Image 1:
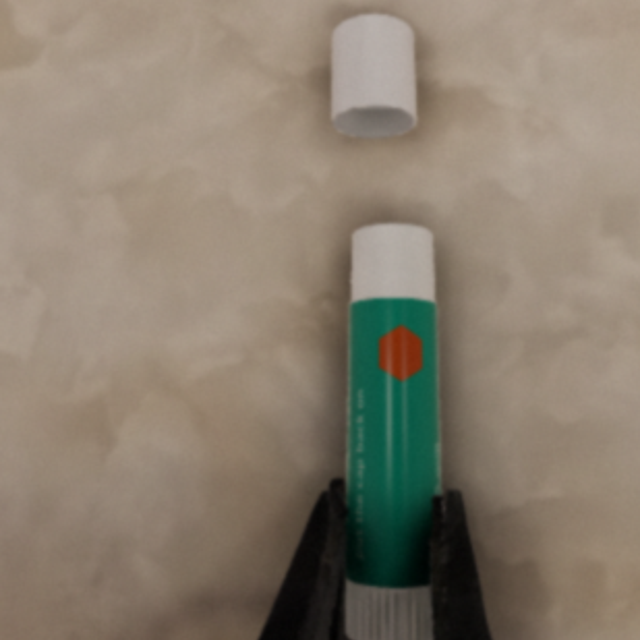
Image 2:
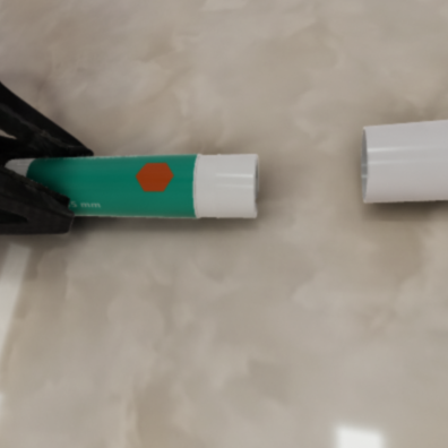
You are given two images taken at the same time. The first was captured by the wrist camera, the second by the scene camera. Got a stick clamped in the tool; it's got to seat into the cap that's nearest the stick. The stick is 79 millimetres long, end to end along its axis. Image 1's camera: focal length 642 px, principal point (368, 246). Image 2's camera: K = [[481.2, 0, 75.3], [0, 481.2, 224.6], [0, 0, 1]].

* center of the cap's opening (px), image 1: (374, 122)
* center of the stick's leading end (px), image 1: (392, 234)
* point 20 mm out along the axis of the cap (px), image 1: (375, 207)
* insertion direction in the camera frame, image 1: [-0.01, -0.98, 0.20]
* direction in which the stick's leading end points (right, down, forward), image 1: [0.01, -0.96, 0.27]
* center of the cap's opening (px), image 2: (364, 165)
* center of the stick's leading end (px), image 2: (257, 186)
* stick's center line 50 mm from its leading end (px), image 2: (91, 186)
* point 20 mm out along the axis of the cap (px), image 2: (279, 170)
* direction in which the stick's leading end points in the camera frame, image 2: [0.92, 0.03, -0.40]
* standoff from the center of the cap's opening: 25.8 mm
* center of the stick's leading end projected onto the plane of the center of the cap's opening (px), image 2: (364, 181)
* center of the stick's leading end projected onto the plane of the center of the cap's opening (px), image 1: (390, 125)
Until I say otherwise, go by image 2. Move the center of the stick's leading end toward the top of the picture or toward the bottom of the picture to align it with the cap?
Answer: up
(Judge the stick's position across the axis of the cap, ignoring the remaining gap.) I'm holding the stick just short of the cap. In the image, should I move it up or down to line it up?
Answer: up
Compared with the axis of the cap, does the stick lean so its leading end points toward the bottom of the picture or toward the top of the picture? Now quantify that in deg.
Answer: down, 3 degrees
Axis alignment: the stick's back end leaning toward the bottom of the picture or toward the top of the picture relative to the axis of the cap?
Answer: up
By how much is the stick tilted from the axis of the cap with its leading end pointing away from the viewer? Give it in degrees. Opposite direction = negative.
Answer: +3
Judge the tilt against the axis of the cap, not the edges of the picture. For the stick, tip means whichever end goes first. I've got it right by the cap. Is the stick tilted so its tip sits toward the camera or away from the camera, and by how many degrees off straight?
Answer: Tip away from the camera, 3°
